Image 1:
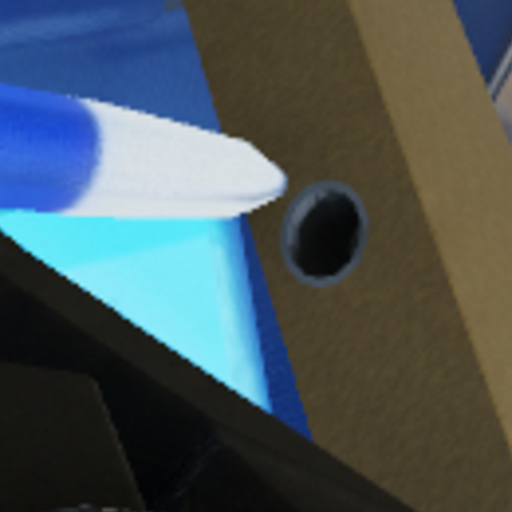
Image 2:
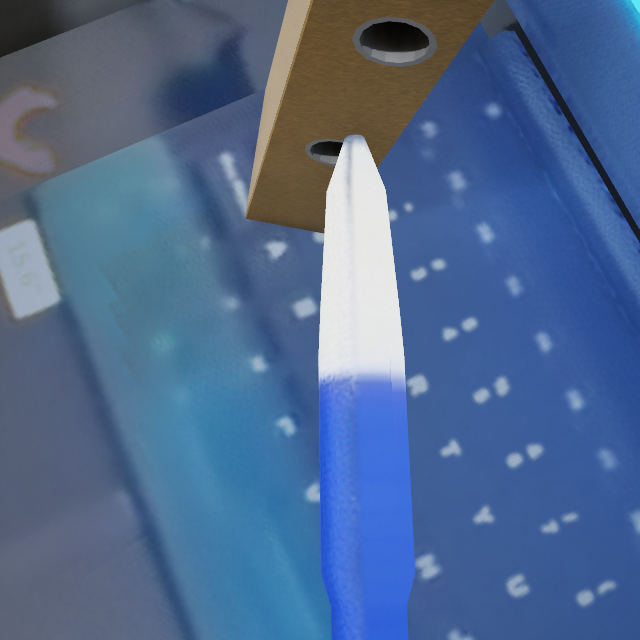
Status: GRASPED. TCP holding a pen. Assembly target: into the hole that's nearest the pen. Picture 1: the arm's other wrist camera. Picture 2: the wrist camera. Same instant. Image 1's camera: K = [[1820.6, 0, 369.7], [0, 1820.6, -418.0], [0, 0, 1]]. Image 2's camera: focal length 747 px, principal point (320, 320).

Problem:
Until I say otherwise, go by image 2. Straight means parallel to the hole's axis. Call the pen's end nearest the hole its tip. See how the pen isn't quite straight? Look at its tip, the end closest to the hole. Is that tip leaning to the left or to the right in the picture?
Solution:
Left

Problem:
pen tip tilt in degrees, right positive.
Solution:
-8

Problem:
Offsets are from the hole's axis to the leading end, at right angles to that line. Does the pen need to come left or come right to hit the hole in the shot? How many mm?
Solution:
Right, 4.1 mm
